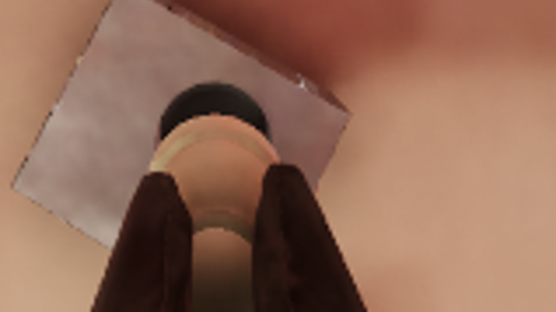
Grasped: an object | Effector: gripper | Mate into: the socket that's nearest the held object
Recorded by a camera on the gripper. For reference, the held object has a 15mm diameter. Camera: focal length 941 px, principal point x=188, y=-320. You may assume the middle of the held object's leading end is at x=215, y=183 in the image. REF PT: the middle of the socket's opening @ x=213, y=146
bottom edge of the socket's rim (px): x=214, y=213
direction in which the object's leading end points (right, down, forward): [0.03, 0.06, 1.00]
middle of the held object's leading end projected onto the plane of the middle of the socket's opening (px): x=214, y=134
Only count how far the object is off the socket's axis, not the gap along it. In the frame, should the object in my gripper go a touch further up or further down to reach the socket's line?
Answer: down
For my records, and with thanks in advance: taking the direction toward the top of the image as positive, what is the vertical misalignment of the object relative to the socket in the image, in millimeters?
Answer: +1.6 mm
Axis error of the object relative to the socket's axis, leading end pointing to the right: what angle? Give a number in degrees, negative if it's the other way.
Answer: 1
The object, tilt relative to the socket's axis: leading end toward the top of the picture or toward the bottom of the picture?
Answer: up
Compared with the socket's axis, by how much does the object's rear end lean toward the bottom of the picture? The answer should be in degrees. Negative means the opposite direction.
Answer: 13
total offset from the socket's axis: 1.6 mm
